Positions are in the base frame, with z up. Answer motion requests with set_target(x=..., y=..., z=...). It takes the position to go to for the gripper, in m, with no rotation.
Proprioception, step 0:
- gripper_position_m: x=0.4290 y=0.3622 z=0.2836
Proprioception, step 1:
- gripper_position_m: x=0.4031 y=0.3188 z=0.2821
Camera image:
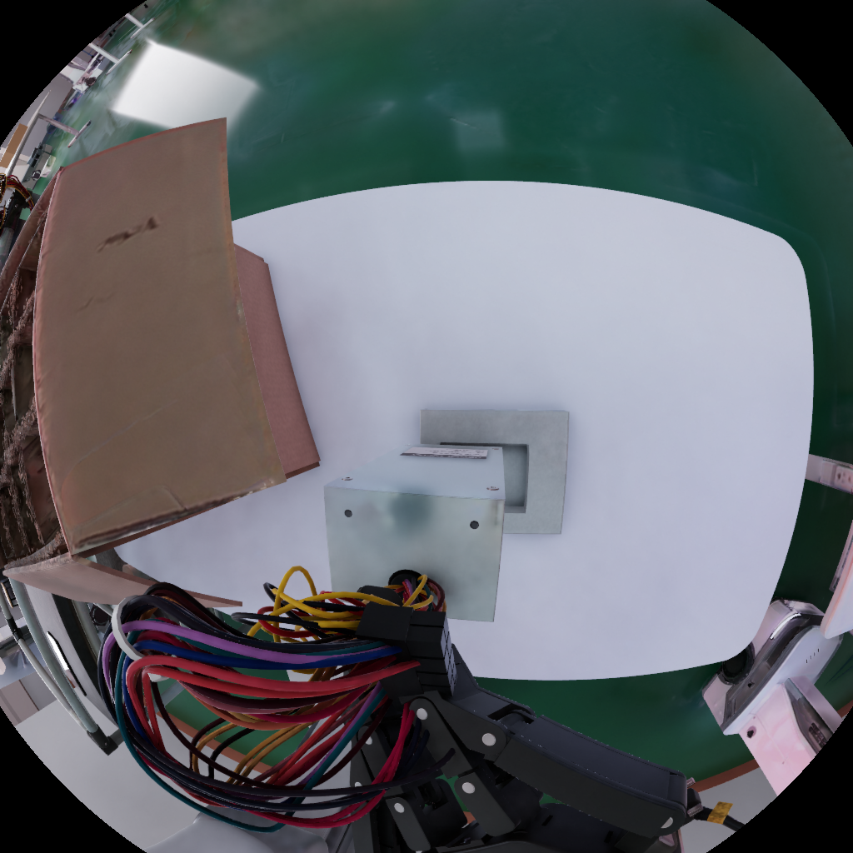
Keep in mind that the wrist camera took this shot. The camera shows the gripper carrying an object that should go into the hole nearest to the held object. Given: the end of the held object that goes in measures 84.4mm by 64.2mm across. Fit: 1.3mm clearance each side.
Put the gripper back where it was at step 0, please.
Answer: set_target(x=0.4290, y=0.3622, z=0.2836)
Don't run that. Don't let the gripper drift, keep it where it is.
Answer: set_target(x=0.4031, y=0.3188, z=0.2821)
